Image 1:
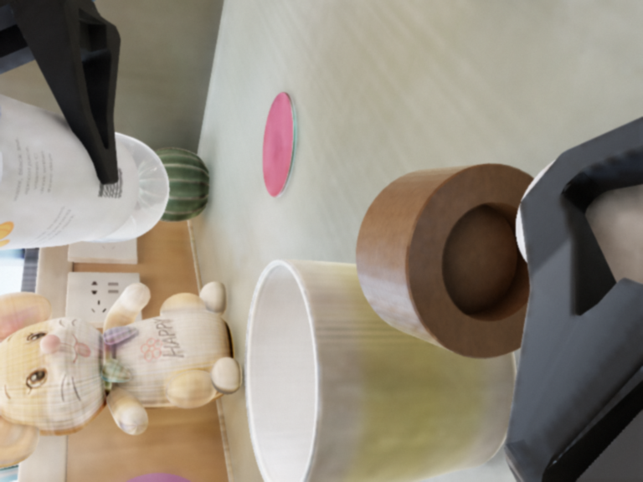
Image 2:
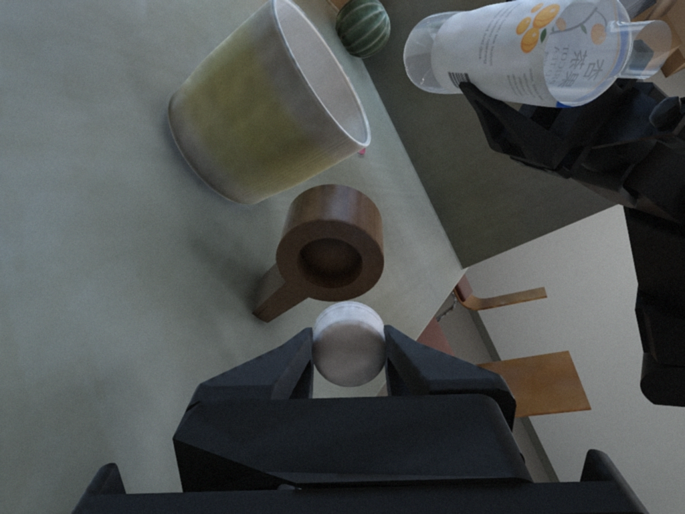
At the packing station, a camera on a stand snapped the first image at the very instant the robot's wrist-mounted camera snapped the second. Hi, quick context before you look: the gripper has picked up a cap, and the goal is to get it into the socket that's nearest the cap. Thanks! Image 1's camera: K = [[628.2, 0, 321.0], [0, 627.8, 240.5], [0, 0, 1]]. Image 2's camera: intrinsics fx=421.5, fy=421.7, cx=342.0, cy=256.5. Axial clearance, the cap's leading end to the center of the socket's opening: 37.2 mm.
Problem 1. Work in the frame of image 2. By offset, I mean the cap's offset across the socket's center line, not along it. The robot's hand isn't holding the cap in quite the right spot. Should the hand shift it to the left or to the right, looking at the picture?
It should shift it to the left.
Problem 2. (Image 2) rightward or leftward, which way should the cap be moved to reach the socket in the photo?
leftward
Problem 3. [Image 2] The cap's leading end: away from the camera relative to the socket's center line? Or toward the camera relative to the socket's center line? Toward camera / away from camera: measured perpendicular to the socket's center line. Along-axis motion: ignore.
away
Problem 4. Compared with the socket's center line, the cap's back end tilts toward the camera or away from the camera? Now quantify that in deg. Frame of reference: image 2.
toward, 26 deg
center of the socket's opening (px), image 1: x=493, y=262
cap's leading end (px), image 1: x=589, y=217
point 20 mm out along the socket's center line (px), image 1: x=545, y=269
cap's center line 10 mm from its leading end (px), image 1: x=612, y=235
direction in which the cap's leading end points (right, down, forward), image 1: [-0.04, -0.37, 0.93]
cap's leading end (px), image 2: x=348, y=335
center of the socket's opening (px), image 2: x=329, y=264
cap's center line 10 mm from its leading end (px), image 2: x=349, y=346
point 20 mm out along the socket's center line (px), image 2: x=326, y=293
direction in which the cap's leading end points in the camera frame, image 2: [0.00, -0.24, 0.97]
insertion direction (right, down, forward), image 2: [0.05, -0.64, 0.77]
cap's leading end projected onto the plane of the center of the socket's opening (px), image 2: x=351, y=277
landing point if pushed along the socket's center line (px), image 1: x=482, y=214
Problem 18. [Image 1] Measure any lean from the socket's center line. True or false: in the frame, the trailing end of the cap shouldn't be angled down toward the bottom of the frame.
True
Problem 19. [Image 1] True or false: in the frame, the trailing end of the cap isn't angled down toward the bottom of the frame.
False
